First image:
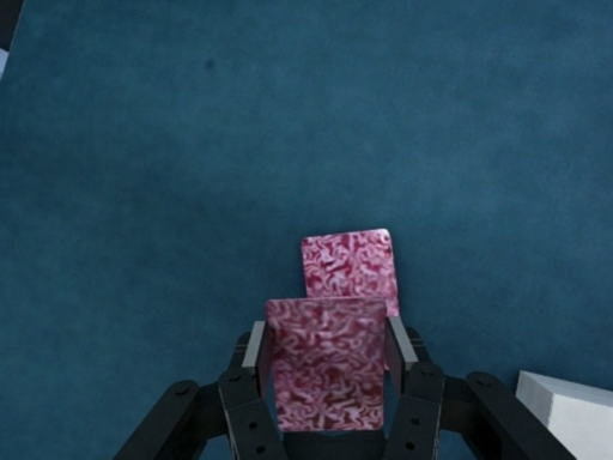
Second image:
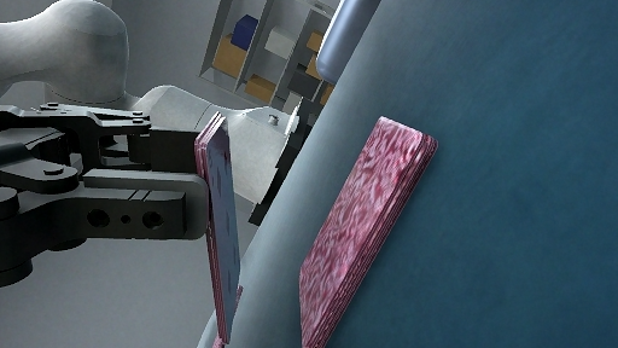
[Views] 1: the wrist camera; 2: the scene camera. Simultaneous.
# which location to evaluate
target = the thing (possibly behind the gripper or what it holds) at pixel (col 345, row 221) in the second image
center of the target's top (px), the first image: [352, 301]
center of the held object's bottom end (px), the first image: [329, 367]
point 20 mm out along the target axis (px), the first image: [352, 305]
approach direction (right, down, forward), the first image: [0.13, 0.06, 0.99]
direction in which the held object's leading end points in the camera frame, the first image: [0.01, -0.39, 0.92]
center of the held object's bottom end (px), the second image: [227, 222]
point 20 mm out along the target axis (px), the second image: [301, 201]
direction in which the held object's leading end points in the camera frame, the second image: [1.00, -0.04, 0.09]
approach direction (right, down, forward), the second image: [0.90, 0.41, 0.15]
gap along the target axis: 43.2 mm
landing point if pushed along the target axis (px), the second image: [313, 258]
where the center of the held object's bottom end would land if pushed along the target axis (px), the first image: [333, 346]
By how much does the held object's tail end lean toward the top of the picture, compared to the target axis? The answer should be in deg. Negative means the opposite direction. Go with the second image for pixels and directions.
-26
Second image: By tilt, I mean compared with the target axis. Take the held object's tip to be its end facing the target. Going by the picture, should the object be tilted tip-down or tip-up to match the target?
tip-down
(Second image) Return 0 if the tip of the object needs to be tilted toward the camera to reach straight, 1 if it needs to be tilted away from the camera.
1
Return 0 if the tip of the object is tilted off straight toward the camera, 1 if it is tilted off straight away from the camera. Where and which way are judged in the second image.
0
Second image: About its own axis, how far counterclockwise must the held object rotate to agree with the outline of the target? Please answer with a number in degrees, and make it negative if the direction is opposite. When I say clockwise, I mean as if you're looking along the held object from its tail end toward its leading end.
4
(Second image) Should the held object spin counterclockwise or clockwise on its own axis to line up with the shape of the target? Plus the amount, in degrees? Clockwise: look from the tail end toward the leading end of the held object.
4° counterclockwise
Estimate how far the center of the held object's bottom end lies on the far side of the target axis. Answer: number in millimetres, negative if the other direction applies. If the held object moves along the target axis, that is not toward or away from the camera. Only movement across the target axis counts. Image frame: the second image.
24.4
